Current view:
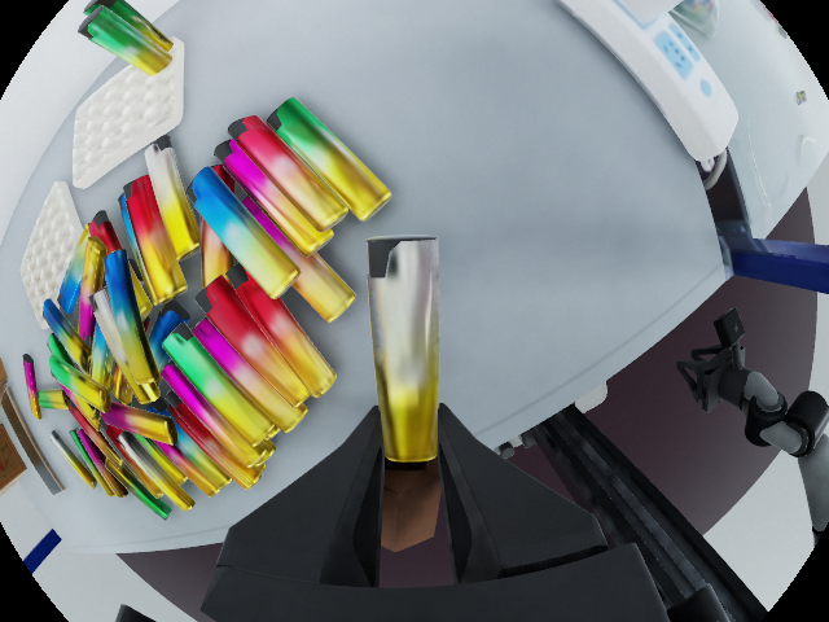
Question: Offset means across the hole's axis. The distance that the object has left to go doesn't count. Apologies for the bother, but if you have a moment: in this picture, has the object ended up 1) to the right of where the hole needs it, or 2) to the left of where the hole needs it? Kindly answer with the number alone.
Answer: 1
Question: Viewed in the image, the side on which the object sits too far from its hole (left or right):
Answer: Right
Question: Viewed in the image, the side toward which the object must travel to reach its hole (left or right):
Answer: Left
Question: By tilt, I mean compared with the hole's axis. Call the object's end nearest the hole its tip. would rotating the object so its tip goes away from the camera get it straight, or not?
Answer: no
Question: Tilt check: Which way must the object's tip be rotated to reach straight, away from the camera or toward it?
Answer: The tip must be rotated 7.7° toward the camera.
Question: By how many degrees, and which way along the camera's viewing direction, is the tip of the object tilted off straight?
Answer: 7.7° away from the camera
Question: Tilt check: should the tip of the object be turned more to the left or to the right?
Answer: left
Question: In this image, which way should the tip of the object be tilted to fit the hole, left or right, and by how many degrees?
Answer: Left, 5.4 degrees
